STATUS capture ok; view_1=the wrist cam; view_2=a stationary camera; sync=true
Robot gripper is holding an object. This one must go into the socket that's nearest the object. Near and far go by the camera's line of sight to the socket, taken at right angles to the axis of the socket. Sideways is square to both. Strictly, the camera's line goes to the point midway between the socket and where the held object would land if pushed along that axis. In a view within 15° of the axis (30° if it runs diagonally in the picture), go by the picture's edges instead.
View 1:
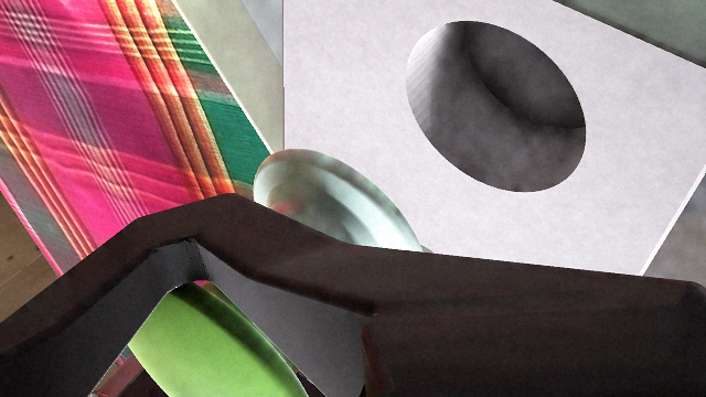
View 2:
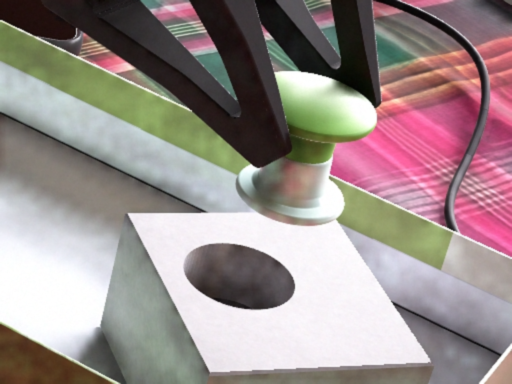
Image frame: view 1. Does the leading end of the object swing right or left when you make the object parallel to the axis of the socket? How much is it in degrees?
0°

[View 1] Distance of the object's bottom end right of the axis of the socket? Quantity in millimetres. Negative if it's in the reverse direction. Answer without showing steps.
-4.7

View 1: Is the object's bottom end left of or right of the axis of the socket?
left

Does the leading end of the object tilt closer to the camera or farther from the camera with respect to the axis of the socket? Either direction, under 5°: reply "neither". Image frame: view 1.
neither

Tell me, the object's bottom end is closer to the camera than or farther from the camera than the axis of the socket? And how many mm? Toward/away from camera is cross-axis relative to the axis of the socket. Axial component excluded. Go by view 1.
7.2 mm farther

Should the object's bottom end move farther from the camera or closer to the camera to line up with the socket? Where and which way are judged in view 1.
closer

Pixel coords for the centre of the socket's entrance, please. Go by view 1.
[490, 111]

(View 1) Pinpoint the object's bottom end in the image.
[340, 230]

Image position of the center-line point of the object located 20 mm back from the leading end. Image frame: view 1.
[255, 321]

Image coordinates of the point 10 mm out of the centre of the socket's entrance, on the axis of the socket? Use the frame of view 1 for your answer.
[459, 146]

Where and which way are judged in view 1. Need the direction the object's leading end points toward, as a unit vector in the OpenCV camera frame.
[0.57, -0.60, 0.55]

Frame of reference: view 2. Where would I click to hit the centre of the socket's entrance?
[239, 275]

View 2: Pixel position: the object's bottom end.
[289, 196]

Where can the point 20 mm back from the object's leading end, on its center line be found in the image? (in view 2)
[305, 135]

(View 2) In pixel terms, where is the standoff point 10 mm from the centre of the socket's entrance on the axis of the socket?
[246, 247]

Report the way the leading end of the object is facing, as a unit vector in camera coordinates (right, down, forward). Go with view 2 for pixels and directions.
[-0.21, 0.84, 0.50]

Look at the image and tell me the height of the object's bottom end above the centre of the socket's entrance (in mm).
31.9

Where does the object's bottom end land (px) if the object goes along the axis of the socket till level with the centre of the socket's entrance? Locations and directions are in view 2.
[263, 289]

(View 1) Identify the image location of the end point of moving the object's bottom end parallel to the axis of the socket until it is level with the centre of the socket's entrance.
[449, 114]

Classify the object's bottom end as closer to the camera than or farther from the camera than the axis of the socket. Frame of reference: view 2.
closer

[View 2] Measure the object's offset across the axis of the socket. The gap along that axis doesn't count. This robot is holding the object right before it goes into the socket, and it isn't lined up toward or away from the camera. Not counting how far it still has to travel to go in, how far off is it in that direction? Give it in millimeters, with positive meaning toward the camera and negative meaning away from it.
+3.7 mm

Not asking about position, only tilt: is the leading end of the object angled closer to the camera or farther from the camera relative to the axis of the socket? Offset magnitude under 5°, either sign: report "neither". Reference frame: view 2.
neither
